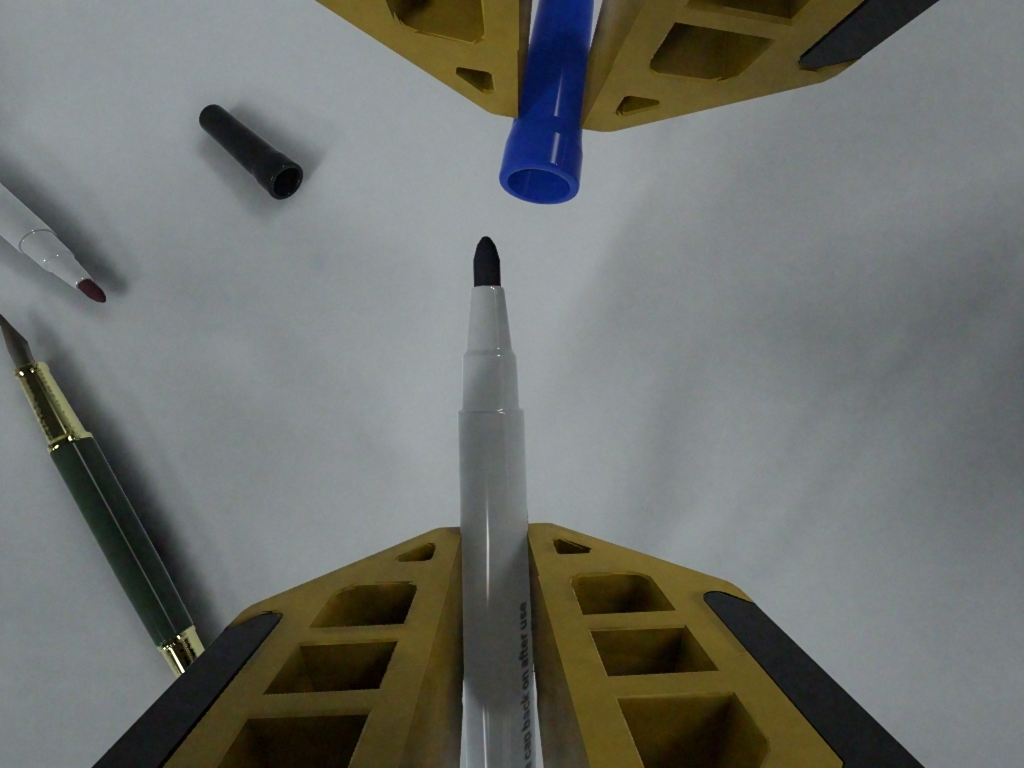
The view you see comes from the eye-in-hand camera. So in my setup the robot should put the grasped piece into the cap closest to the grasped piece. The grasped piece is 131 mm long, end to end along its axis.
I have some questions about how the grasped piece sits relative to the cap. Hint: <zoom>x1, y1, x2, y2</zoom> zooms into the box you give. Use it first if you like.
<zoom>290, 80, 630, 420</zoom>
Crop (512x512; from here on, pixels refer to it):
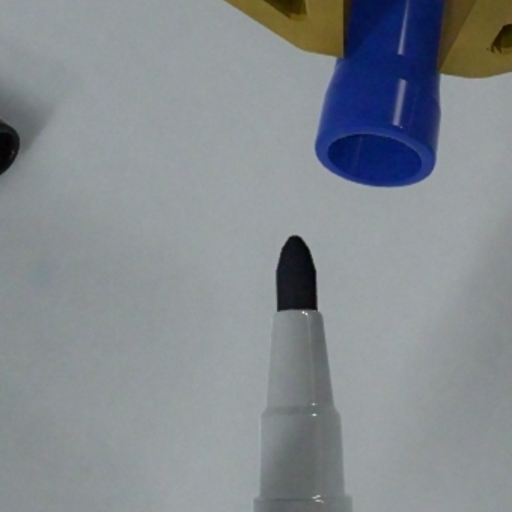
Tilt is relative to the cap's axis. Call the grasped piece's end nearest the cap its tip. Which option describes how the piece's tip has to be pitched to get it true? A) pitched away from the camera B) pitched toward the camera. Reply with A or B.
A
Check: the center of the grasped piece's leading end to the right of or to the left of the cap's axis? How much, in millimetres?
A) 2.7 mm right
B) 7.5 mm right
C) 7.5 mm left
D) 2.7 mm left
C
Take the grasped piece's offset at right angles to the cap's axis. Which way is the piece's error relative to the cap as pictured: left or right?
Left
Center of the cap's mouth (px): (374, 160)
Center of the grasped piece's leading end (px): (294, 236)
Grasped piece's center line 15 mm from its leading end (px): (299, 371)
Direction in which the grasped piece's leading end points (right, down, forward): [-0.03, -1.00, -0.04]
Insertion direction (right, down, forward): [0.15, -0.98, 0.10]
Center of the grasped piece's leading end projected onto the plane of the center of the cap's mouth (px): (309, 147)
